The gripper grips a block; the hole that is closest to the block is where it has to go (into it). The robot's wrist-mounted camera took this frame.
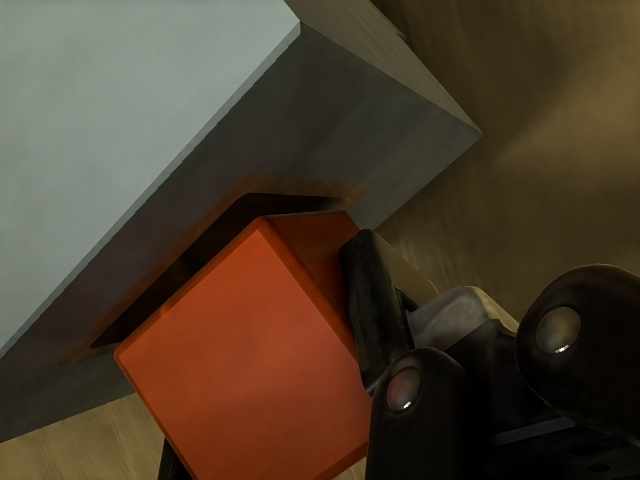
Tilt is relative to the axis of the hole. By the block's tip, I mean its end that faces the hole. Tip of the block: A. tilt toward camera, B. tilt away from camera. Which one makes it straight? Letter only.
B
